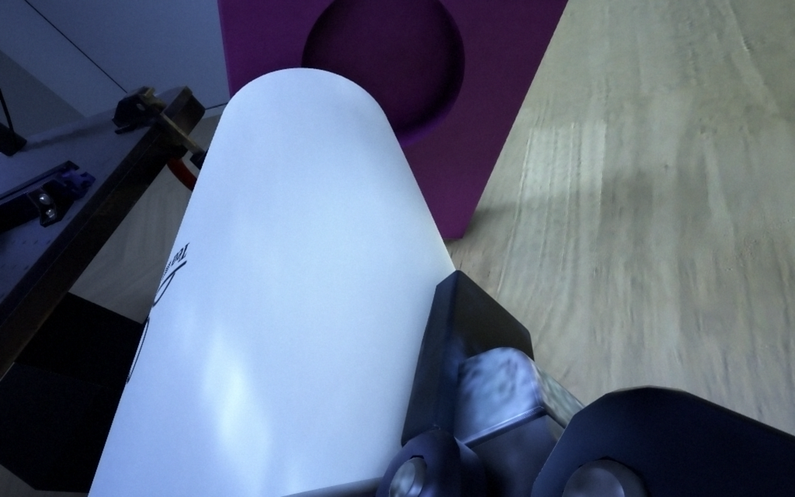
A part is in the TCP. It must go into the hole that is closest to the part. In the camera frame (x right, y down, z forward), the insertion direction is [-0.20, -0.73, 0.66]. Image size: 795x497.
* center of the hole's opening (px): (385, 79)
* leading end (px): (310, 147)
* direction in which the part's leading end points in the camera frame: [-0.17, -0.77, 0.61]
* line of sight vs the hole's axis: 25 deg
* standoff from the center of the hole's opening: 23 mm
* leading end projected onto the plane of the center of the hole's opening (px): (308, 119)

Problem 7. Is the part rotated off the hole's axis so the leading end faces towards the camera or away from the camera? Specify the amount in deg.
3 deg towards

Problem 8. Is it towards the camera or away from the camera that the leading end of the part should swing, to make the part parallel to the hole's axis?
away

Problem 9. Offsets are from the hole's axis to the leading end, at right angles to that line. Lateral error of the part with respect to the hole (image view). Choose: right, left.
Left

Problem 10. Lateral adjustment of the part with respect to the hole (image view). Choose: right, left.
Right

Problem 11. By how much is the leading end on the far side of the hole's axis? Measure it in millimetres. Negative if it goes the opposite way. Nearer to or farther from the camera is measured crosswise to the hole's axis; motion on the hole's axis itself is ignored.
11

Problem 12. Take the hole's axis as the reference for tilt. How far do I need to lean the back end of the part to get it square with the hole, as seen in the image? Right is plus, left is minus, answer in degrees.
2°

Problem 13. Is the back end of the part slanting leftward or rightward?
It slants leftward.
